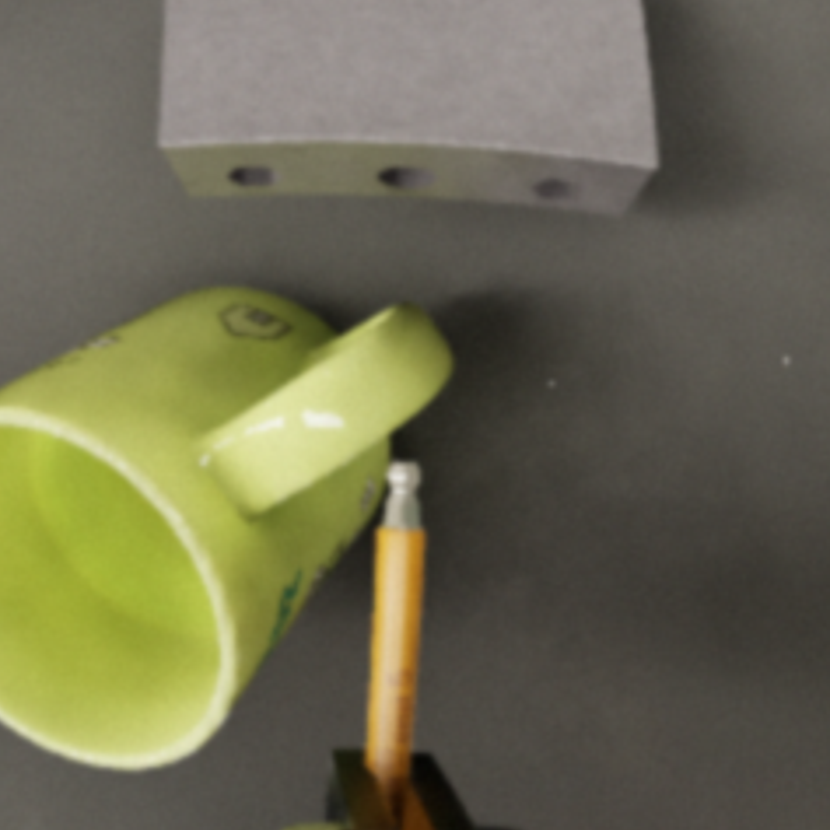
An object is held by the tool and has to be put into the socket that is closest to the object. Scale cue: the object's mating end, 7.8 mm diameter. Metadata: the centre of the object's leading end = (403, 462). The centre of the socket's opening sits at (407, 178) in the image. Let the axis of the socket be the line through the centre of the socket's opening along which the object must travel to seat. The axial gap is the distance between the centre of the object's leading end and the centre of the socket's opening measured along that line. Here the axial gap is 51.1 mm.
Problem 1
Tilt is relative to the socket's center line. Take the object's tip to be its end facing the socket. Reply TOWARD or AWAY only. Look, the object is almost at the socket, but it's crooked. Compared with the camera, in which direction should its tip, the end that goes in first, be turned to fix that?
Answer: AWAY

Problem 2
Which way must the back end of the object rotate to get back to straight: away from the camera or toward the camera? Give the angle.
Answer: Toward the camera, 6°

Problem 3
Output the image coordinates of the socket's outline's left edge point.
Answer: (377, 177)

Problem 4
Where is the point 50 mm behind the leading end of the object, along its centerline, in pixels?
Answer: (390, 752)

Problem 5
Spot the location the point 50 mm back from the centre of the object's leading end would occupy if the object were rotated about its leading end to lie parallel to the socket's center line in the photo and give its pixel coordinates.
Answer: (388, 760)

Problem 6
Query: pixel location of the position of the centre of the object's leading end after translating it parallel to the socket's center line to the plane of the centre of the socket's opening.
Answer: (406, 174)

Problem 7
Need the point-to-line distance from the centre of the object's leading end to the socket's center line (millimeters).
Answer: 1.6 mm
